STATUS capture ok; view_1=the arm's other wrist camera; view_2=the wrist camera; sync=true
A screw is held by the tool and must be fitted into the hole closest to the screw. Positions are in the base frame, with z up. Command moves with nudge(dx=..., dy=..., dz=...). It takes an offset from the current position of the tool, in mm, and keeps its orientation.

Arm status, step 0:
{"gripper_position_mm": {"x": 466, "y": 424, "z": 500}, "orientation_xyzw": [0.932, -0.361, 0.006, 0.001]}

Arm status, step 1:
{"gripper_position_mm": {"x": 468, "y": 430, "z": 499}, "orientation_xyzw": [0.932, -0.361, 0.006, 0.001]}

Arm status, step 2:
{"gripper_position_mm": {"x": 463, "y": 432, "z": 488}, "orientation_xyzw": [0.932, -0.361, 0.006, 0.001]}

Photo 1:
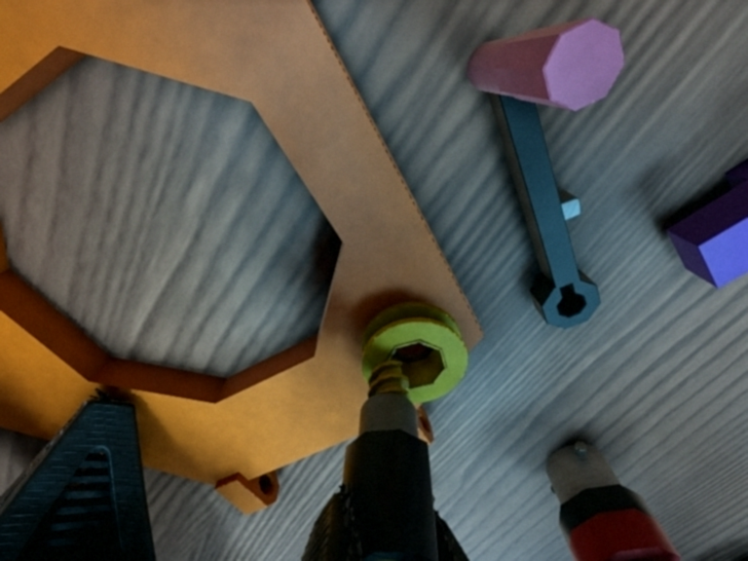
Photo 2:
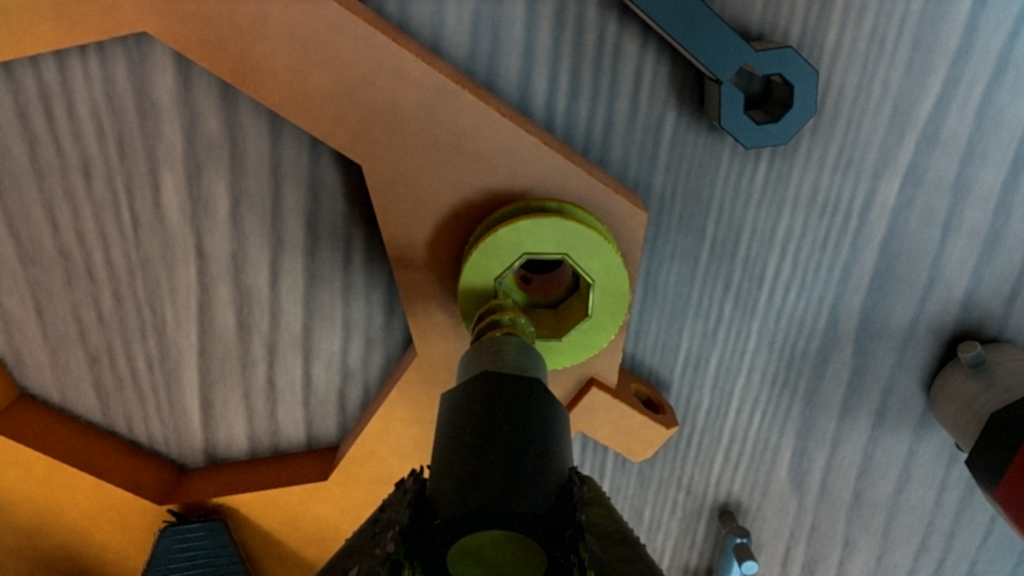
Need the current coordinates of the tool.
{"x": 463, "y": 432, "z": 488}
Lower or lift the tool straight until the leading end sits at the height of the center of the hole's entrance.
nudge(dx=0, dy=0, dz=-2)
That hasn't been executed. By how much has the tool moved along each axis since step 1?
{"x": -5, "y": 2, "z": -11}
